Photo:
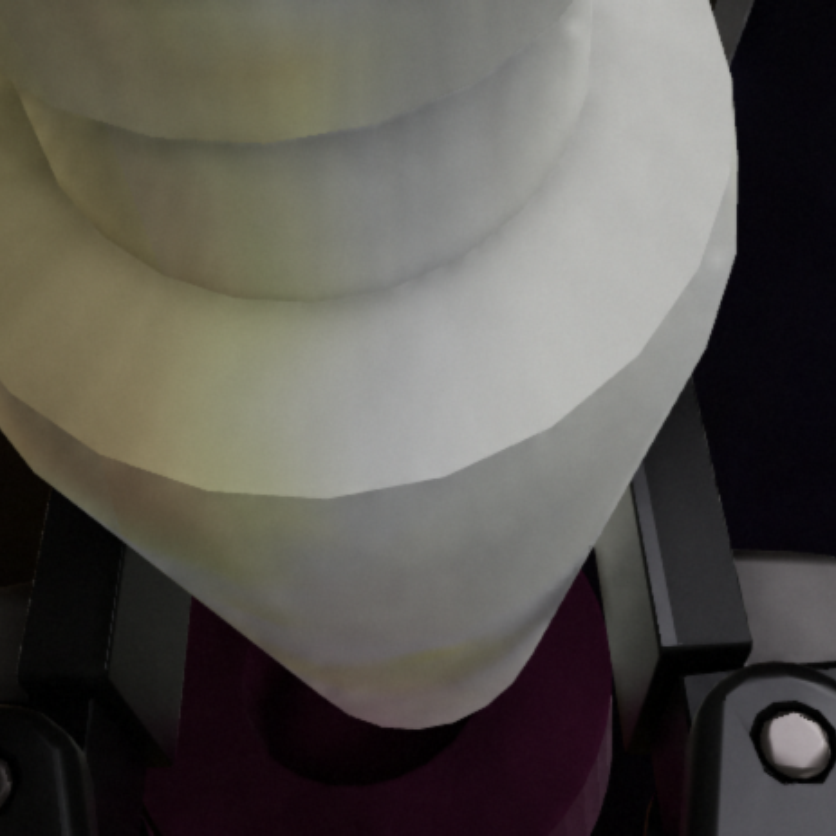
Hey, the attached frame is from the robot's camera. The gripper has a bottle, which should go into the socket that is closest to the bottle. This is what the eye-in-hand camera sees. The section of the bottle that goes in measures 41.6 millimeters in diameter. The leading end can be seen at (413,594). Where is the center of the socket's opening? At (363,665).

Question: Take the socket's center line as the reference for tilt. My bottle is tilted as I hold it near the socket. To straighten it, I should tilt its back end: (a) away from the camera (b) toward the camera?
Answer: a

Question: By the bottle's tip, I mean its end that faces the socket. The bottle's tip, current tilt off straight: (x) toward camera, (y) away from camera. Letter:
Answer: y

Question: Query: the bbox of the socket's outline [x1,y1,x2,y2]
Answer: [241, 560, 487, 786]

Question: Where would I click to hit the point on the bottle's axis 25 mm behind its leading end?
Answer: (408,563)

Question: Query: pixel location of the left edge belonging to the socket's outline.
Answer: (242,707)

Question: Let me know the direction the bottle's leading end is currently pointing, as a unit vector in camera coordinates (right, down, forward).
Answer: [0.03, 0.31, 0.95]

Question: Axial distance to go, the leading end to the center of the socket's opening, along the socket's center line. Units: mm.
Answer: 21.2 mm

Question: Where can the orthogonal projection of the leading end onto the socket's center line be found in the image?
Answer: (339,604)

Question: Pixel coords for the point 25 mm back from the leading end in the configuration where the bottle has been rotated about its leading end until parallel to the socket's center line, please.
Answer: (388,505)

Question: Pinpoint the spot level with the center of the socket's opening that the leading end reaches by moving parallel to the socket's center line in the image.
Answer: (430,656)
